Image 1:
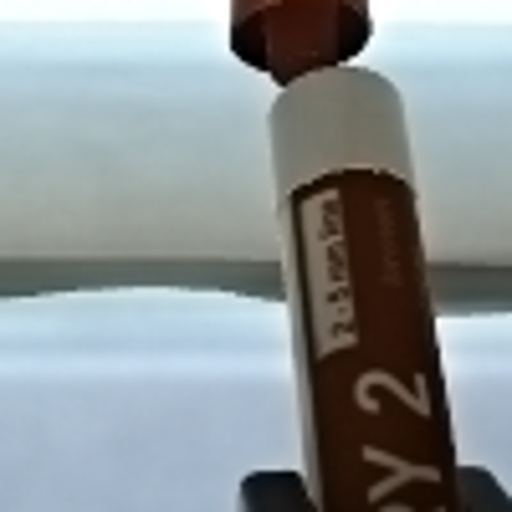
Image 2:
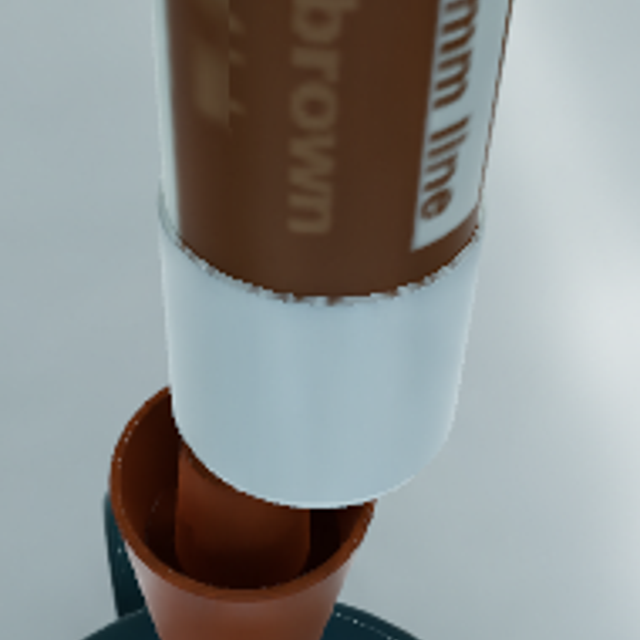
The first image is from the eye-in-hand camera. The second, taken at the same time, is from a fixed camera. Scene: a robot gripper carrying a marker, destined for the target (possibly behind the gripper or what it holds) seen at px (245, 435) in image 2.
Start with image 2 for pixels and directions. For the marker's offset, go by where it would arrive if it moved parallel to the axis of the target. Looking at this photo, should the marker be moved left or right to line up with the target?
It should be moved left.
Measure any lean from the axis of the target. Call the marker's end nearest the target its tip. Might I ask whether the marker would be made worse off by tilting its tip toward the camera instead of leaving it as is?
Yes
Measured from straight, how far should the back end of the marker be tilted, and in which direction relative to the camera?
11°, toward the camera
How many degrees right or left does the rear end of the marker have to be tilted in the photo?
2° right.
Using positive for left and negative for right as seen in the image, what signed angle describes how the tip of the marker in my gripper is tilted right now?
-2°
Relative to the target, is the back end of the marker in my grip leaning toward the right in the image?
No
